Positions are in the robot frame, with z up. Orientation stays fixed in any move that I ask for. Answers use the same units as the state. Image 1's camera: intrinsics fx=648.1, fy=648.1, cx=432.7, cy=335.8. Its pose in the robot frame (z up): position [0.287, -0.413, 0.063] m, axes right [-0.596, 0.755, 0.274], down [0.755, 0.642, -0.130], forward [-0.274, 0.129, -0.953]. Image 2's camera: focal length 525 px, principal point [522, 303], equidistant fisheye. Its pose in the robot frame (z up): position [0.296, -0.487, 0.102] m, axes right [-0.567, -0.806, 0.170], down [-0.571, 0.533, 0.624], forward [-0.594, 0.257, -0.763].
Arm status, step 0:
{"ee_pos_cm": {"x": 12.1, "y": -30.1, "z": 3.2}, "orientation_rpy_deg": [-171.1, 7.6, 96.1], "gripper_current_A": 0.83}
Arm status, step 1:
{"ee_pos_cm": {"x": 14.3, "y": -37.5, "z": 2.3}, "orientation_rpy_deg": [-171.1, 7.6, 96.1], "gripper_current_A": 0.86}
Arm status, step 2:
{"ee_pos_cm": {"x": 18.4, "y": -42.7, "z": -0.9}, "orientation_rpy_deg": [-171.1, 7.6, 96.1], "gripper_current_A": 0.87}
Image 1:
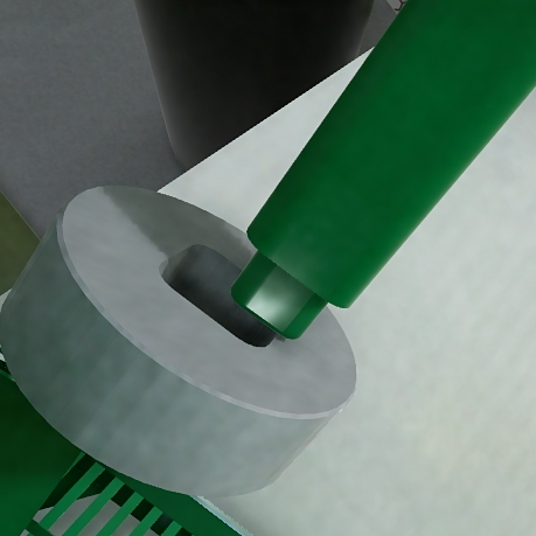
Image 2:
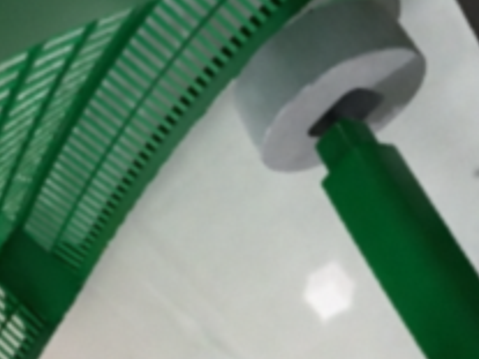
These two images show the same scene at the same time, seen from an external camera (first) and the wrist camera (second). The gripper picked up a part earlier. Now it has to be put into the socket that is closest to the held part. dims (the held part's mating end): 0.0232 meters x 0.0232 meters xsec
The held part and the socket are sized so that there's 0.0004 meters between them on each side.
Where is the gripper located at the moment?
{"x": 18.4, "y": -42.7, "z": -0.9}

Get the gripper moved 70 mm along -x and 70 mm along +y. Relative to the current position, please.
{"x": -7.0, "y": 7.0, "z": 0.0}

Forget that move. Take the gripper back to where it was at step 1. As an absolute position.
{"x": 14.3, "y": -37.5, "z": 2.3}
